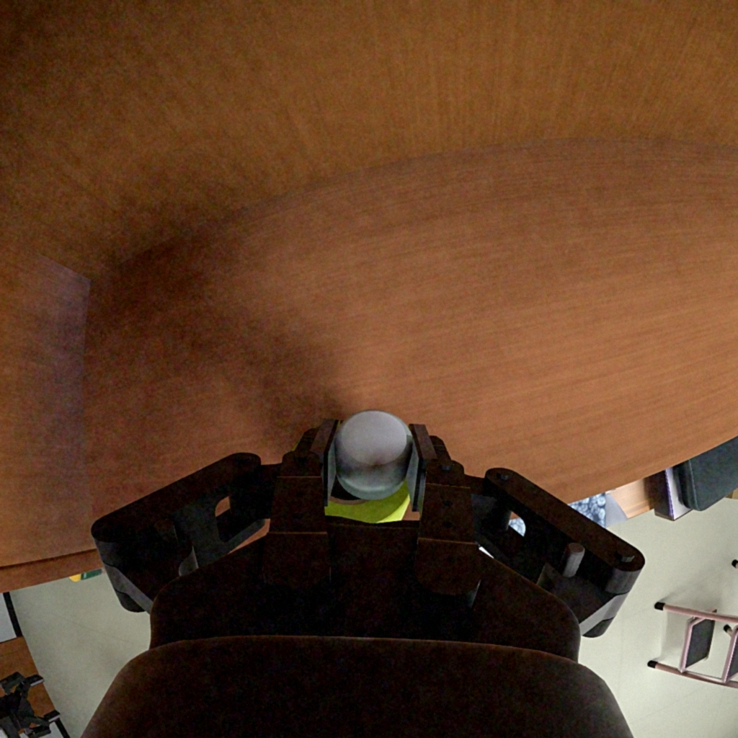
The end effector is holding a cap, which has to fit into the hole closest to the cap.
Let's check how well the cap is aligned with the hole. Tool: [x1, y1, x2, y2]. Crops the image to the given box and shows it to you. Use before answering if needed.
[290, 410, 480, 600]
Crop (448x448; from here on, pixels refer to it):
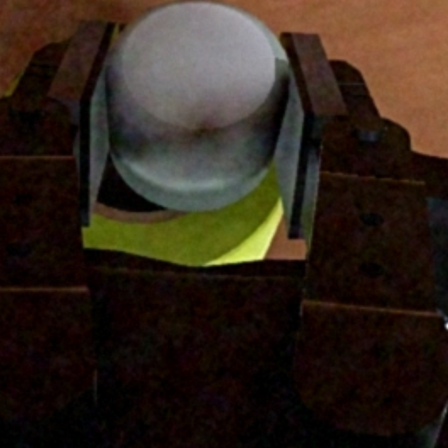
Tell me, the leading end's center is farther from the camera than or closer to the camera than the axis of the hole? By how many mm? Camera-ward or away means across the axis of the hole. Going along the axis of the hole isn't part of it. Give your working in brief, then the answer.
Leading end at (192, 136), hole at (140, 138)
Gap along the axis ≈ 3.7 mm
Pushed straight in, it lands at (191, 146)
Its miss has a component of 4.7 px closer to the camera
Scale that way ≈ 4.49 px/mm
Offset = 4.7 / 4.49 = 1.0 mm
Answer: 1.0 mm closer
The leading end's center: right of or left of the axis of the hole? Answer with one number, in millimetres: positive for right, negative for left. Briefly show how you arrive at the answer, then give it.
Leading end at (192, 136), hole at (140, 138)
Gap along the axis ≈ 3.7 mm
Pushed straight in, it lands at (191, 146)
Its miss has a component of 50.5 px right
Scale that way ≈ 5.32 px/mm
Offset = 50.5 / 5.32 = 9.5 mm
Answer: 9.5
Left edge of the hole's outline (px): (57, 131)
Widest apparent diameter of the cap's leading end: 167 px
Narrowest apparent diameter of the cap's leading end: 142 px
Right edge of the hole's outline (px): (224, 143)
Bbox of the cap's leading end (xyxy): [108, 67, 274, 211]
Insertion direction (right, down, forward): [-0.05, 0.73, 0.68]
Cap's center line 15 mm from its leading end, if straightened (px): (197, 90)
